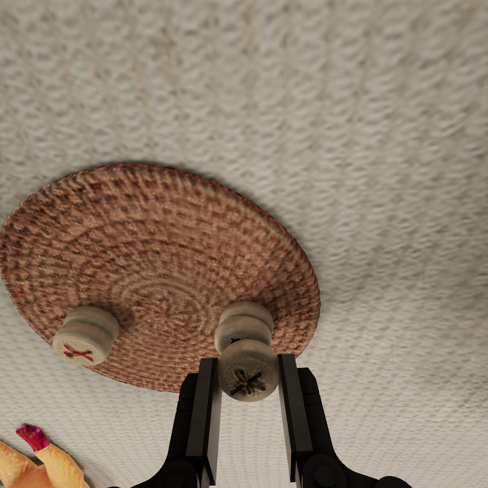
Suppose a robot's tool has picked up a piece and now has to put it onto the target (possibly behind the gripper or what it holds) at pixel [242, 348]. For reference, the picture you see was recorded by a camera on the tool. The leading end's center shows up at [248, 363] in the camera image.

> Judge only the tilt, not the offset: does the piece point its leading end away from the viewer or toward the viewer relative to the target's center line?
away

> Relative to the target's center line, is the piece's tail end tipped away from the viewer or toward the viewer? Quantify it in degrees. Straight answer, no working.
toward, 21°

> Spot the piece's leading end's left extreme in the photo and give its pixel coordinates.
[218, 362]

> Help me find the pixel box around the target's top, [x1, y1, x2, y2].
[214, 331, 270, 364]

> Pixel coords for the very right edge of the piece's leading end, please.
[278, 365]

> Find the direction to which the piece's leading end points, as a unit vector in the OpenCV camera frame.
[0.01, -0.26, 0.97]

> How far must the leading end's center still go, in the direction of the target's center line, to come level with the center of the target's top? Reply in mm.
7.1 mm

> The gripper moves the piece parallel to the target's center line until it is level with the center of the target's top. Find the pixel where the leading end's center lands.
[249, 349]

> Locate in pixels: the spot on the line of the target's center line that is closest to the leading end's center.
[241, 362]
